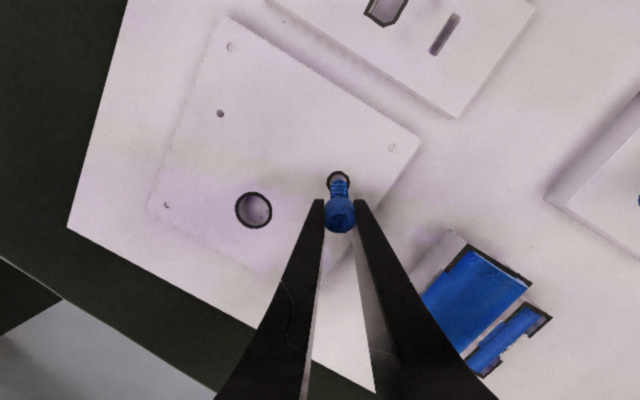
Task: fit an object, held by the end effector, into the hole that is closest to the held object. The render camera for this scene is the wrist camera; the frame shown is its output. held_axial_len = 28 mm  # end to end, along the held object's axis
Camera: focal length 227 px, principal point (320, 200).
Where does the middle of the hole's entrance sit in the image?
(338, 183)

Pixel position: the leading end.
(338, 186)

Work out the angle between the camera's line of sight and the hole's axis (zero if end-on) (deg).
11

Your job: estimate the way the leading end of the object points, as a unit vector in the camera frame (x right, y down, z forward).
[0.06, -0.53, 0.85]

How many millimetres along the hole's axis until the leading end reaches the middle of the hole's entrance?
Can't tell exactly when looking along the axis: about 5 to 18 mm. A look from the side would help.

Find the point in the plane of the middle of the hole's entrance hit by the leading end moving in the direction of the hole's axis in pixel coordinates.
(338, 183)

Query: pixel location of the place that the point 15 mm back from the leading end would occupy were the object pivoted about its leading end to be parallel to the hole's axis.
(338, 193)

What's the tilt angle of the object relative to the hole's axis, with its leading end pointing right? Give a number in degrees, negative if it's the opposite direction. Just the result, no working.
-1

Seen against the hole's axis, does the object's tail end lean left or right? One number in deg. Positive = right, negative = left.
+1

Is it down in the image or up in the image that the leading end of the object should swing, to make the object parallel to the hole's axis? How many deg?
17 deg down

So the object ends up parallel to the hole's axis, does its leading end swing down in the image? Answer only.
Yes

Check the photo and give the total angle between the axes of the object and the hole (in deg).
17
